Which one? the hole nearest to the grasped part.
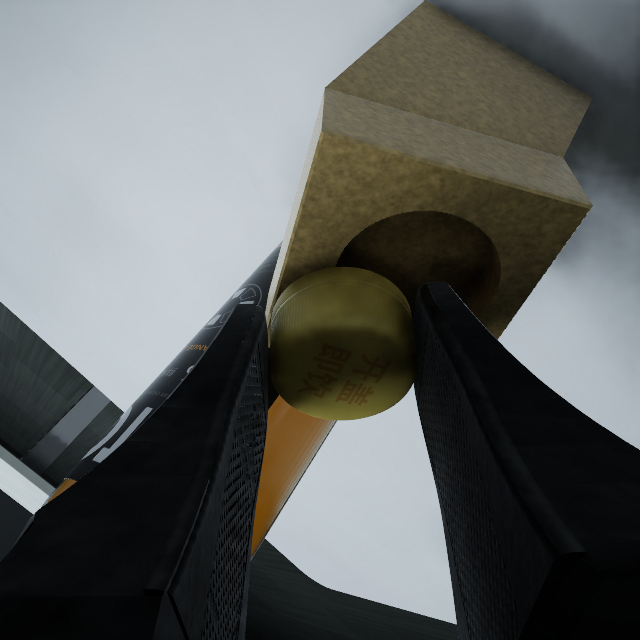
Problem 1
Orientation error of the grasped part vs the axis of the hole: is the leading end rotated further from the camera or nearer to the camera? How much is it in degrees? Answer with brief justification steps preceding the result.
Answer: If it were straight, the grasped part would be seen about 43° from end-on
It's seen about 42° from end-on
Its tail end leans 43 - 42 = 1° nearer to the camera, so its leading end points further from the camera
Answer: 1° further
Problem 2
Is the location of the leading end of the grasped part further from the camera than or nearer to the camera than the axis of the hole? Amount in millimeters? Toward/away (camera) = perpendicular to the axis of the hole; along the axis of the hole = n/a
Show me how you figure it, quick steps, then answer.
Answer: Leading end at [341, 322], hole at [415, 282]
Gap along the axis ≈ 1.0 mm
Pushed straight in, it lands at [341, 319]
Its miss has a component of 32.5 px further from the camera
Scale that way ≈ 3.46 px/mm
Offset = 32.5 / 3.46 = 9.4 mm
Answer: 9.4 mm further
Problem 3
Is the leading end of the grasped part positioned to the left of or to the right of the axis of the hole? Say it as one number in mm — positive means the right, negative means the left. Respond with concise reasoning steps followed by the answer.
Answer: Leading end at [341, 322], hole at [415, 282]
Gap along the axis ≈ 1.0 mm
Pushed straight in, it lands at [341, 319]
Its miss has a component of 76.6 px to the left
Scale that way ≈ 4.61 px/mm
Offset = 76.6 / 4.61 = 16.6 mm
Answer: -16.6
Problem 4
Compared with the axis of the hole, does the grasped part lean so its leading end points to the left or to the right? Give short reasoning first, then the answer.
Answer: Leading end at [341, 322]
10 mm back along its center line: [342, 354]
If it were straight, that would be at [340, 355]
The difference has a component of 2.1 px to the right
At about 4.74 px/mm, that's 2.1 / 4.74 = 0.4 mm
Its tail end leans asin(0.4 / 10) = 2° that way, so its leading end points to the left
Answer: left
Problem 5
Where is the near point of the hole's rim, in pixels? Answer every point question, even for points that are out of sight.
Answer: [416, 211]
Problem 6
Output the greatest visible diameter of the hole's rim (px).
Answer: 168
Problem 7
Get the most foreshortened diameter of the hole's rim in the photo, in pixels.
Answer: 128
